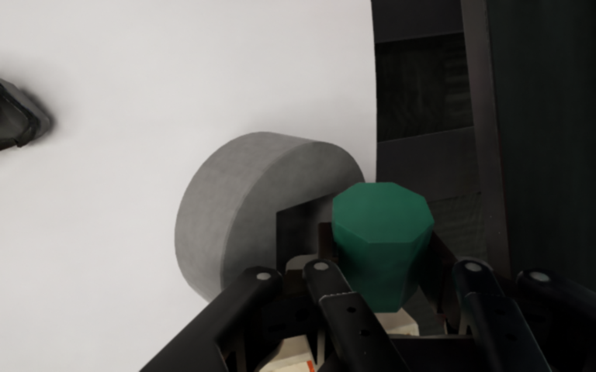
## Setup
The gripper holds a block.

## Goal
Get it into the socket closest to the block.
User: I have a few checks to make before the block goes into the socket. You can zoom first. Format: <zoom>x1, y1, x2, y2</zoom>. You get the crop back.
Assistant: <zoom>220, 60, 500, 340</zoom>
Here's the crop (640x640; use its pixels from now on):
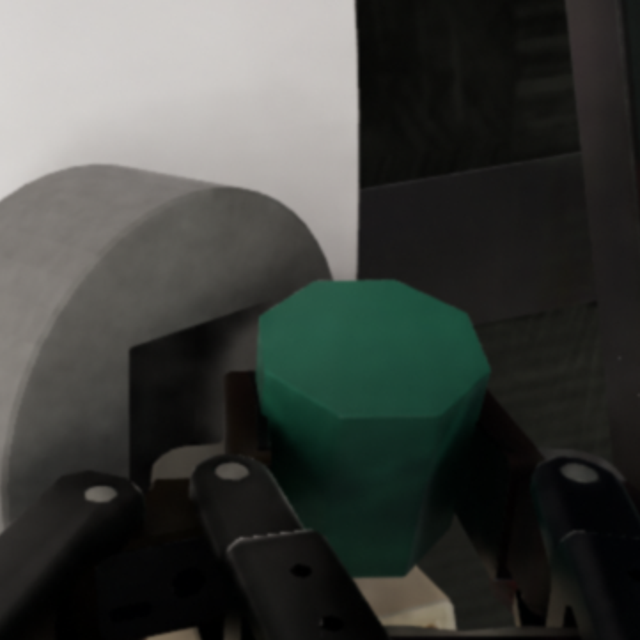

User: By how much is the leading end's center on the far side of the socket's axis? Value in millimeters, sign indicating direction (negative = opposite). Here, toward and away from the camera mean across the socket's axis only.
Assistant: 5.2

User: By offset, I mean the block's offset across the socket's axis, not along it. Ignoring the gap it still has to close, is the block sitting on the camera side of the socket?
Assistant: No

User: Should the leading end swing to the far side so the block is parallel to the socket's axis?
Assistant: yes

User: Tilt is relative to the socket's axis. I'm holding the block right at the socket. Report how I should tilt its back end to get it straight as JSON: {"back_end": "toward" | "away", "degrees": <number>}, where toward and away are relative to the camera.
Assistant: {"back_end": "toward", "degrees": 7}

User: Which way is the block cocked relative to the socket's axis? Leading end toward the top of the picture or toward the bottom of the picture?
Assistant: up

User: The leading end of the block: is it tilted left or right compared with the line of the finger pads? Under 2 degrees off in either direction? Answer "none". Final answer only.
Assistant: left

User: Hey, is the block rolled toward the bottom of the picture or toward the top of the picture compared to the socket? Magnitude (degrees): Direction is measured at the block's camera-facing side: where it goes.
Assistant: down, 13 degrees

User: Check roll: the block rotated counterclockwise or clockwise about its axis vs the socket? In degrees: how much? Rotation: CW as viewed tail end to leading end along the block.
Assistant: counterclockwise, 13 degrees
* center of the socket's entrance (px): x=203, y=419
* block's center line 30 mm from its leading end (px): x=411, y=458
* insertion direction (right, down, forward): [-0.69, -0.22, 0.69]
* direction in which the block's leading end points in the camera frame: [-0.69, -0.40, 0.60]

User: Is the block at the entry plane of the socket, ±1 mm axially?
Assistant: no
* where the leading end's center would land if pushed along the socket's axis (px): x=243, y=365
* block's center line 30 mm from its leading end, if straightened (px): x=415, y=430
